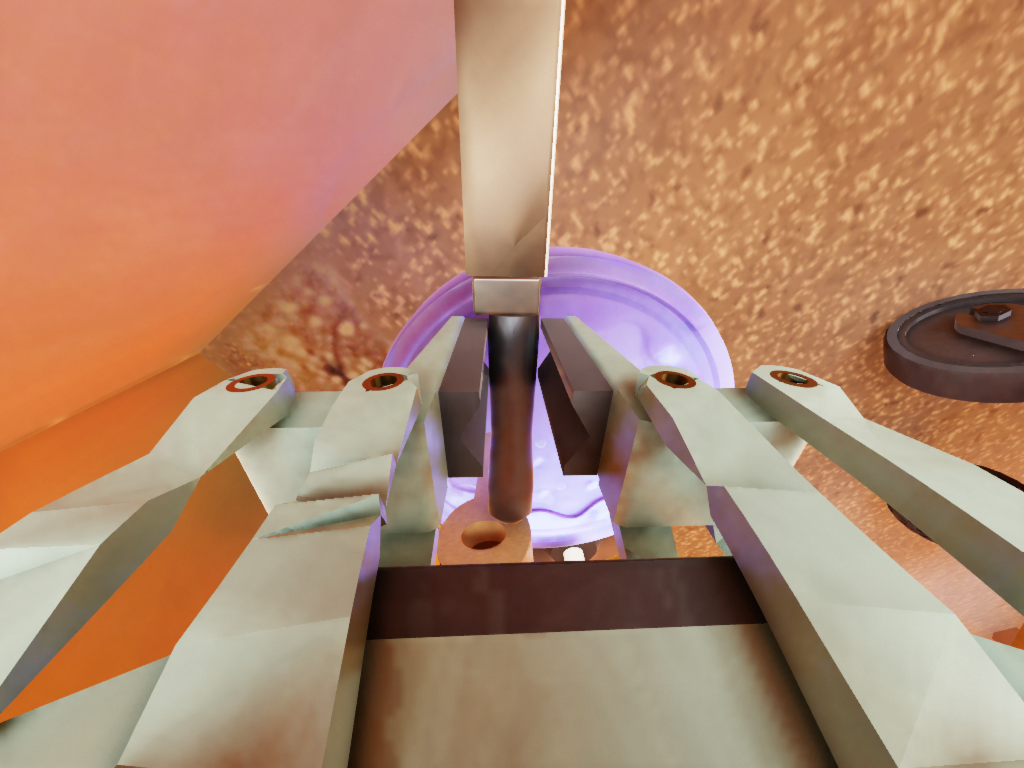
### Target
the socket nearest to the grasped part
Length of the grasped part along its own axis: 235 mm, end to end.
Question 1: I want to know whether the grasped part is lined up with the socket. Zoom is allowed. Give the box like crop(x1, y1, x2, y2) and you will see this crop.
crop(400, 390, 580, 570)
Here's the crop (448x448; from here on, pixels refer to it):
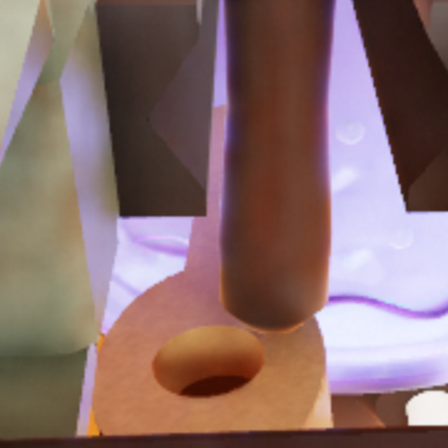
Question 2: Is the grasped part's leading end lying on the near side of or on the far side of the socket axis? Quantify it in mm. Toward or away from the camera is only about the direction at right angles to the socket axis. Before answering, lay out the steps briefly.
Leading end at [273, 320], socket at [208, 359]
Gap along the axis ≈ 2.6 mm
Pushed straight in, it lands at [274, 329]
Its miss has a component of 14.4 px to the far side
Scale that way ≈ 5.06 px/mm
Offset = 14.4 / 5.06 = 2.8 mm
=> 2.8 mm to the far side
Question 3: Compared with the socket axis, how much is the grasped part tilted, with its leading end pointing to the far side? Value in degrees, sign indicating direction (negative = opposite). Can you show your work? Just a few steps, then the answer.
Leading end at [273, 320]
50 mm back along its center line: [277, 93]
If it were straight, that would be at [243, 106]
The difference has a component of 7.9 px to the far side
At about 4.34 px/mm, that's 7.9 / 4.34 = 1.8 mm
Its tail end leans asin(1.8 / 50) = 2° that way, so its leading end points to the near side
=> -2
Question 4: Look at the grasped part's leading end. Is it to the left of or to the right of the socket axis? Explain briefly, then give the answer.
Leading end at [273, 320], socket at [208, 359]
Gap along the axis ≈ 2.6 mm
Pushed straight in, it lands at [274, 329]
Its miss has a component of 70.8 px right
Scale that way ≈ 5.62 px/mm
Offset = 70.8 / 5.62 = 12.6 mm
=> Right
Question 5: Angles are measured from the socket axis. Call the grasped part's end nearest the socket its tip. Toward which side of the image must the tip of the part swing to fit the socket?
Right
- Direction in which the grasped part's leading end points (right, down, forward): [-0.02, 0.89, 0.46]
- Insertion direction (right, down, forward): [0.08, 0.86, 0.51]
